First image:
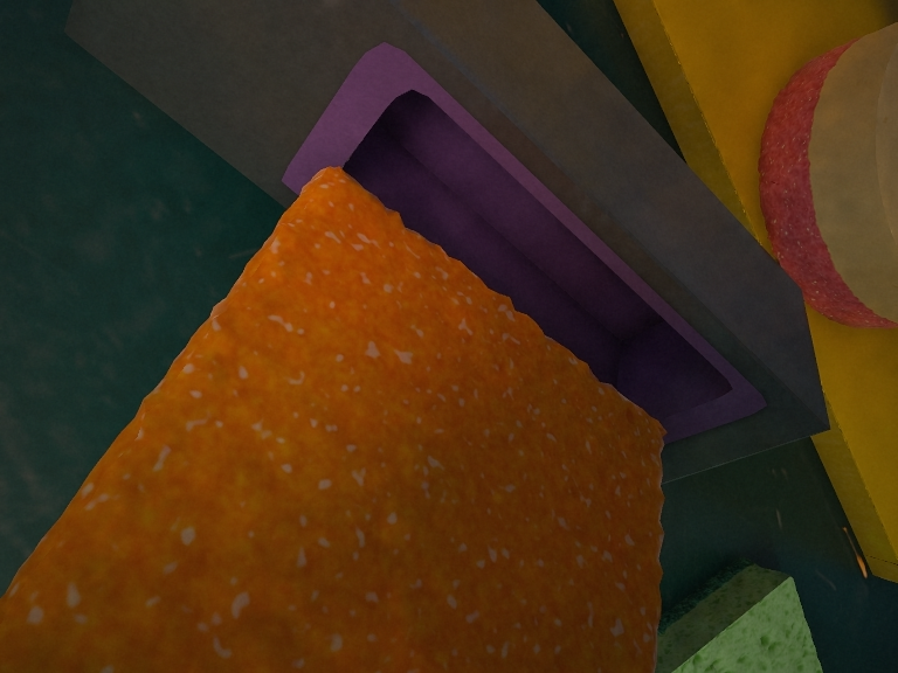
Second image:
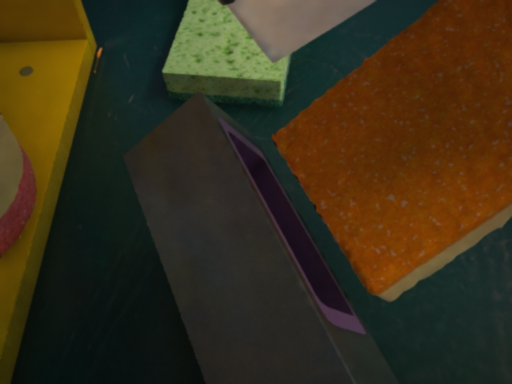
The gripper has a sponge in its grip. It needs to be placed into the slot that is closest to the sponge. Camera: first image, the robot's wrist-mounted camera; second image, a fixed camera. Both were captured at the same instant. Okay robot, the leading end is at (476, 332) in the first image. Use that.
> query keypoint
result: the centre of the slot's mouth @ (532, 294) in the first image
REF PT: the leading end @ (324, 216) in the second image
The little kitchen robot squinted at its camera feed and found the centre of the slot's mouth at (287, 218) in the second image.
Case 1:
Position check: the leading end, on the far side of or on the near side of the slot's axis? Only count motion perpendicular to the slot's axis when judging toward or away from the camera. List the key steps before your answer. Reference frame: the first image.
The first image: leading end at (476, 332), slot at (532, 294)
The second image: leading end at (324, 216), slot at (287, 218)
Let g be the gap along the axis, d the offset away from the first image's camera, and s the offset to the right in the first image
s ≈ -7.3 mm
In the first image it looks 8.0 mm out along the axis: 0.66 g + 0.75 d + 0.04 s = 8.0
In the second image it looks 10.5 mm out along the axis: 0.97 g + 0.22 d = 10.5
Solving: g = 10.4 mm, d = 1.9 mm
=> Far side

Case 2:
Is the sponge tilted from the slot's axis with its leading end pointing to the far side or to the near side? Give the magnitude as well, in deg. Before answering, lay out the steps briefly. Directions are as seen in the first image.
Leading end at (476, 332)
30 mm back along its center line: (424, 492)
If it were straight, that would be at (425, 491)
The difference has a component of 1.5 px to the far side
At about 3.92 px/mm, that's 1.5 / 3.92 = 0.4 mm
Its rear end leans asin(0.4 / 30) = 1° that way, so its leading end points to the near side
=> Near side, 1°

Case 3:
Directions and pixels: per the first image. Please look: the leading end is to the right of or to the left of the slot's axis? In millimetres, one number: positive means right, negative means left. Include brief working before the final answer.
Leading end at (476, 332), slot at (532, 294)
Gap along the axis ≈ 10.3 mm
Pushed straight in, it lands at (489, 291)
Its miss has a component of 42.6 px left
Scale that way ≈ 5.87 px/mm
Offset = 42.6 / 5.87 = 7.3 mm
=> -7.3

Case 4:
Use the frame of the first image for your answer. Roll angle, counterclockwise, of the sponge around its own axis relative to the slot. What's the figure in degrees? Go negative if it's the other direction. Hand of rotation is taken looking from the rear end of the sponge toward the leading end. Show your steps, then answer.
Across its leading end, its midline runs from (300, 198) to (619, 442)
Matched to the slot, that would run from (303, 194) to (615, 443)
So it's rolled about 2° counterclockwise
=> 2
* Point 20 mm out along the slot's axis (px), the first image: (511, 381)
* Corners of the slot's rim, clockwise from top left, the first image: (411, 80), (738, 389), (615, 439), (315, 194)
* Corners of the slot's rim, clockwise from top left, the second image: (225, 128), (263, 158), (355, 318), (320, 303)
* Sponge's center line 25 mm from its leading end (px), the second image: (385, 172)
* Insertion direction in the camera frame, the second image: [-0.76, 0.60, 0.24]
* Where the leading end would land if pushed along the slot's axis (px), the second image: (300, 234)

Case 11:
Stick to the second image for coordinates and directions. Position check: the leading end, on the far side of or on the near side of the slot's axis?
Far side

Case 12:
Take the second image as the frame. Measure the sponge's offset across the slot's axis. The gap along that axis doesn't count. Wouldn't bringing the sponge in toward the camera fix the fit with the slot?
Yes

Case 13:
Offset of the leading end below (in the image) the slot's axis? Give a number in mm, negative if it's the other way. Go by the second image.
7.2

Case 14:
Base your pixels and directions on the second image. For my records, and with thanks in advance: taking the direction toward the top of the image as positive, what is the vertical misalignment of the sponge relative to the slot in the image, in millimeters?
-7.2 mm
